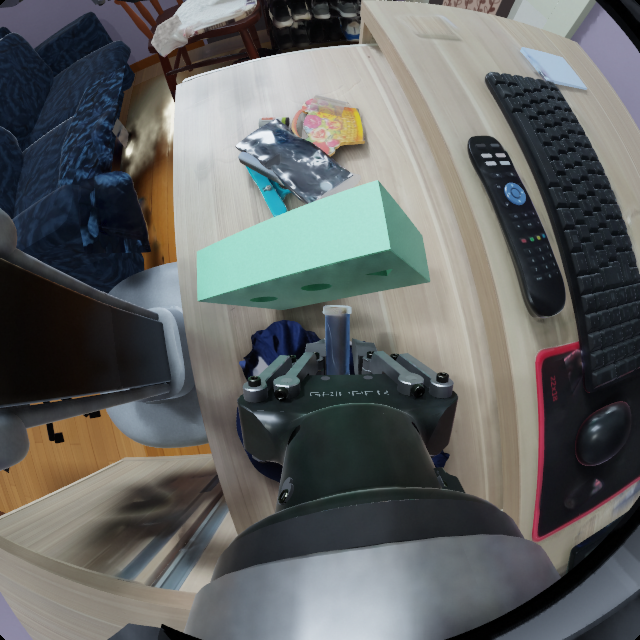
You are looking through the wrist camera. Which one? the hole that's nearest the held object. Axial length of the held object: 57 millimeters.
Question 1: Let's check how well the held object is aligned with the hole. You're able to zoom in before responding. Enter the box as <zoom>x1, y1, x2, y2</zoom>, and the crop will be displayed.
<zoom>260, 250, 420, 410</zoom>
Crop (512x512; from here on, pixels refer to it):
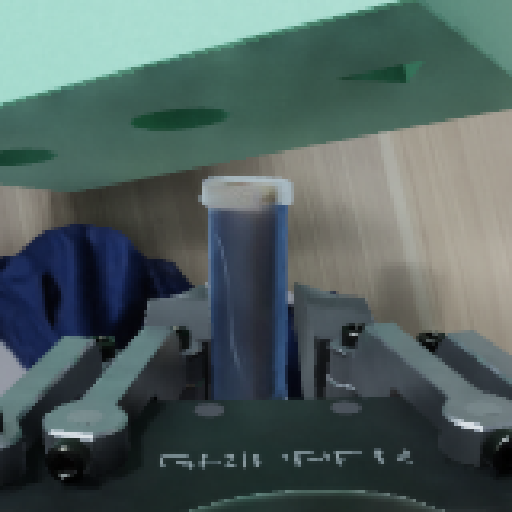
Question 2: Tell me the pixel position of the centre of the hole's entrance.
(180, 119)
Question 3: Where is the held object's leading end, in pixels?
(246, 179)
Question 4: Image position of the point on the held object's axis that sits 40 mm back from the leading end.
(242, 352)
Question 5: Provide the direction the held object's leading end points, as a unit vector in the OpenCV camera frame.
[0.01, -0.99, -0.11]
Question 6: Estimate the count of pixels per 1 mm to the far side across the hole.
0.9
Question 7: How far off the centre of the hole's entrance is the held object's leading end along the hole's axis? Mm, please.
16 mm
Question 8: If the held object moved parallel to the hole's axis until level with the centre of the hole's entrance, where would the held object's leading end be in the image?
(238, 108)
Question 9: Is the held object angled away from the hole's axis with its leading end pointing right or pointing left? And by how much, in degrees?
right, 7°
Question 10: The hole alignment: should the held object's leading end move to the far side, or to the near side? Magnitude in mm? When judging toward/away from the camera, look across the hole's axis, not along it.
Hard to tell from this view: somewhere between 2 mm to the near side and 14 mm to the far side. A closer look or another angle would help.
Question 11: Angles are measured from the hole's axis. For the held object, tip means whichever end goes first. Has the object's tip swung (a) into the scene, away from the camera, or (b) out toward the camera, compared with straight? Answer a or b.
b
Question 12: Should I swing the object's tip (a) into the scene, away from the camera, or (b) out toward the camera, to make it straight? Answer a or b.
a
